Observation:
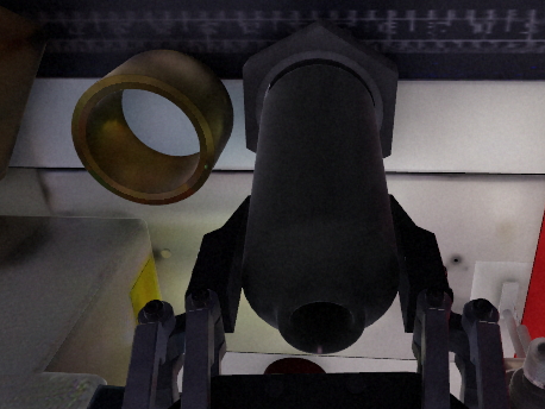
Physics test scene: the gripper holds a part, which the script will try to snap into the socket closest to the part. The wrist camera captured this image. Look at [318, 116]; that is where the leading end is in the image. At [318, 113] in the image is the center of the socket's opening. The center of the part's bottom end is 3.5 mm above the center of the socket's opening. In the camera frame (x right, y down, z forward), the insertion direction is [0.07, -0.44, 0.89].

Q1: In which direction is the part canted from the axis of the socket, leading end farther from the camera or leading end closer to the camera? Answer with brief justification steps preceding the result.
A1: Leading end at [318, 116]
50 mm back along its center line: [319, 164]
If it were straight, that would be at [310, 158]
The difference has a component of 4.6 px farther from the camera
At about 1.91 px/mm, that's 4.6 / 1.91 = 2.4 mm
Its tail end leans asin(2.4 / 50) = 3° that way, so its leading end points closer to the camera
So: Closer

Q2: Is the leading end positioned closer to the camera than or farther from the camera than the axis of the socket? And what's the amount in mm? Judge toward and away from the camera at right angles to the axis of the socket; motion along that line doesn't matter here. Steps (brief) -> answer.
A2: Leading end at [318, 116], socket at [318, 113]
Gap along the axis ≈ 3.5 mm
Pushed straight in, it lands at [318, 114]
Its miss has a component of 0.7 px farther from the camera
Scale that way ≈ 1.66 px/mm
Offset = 0.7 / 1.66 = 0.4 mm
So: Farther, 0.4 mm
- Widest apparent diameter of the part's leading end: 111 px
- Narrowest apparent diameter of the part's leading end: 100 px
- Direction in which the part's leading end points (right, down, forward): [-0.01, -0.50, 0.87]
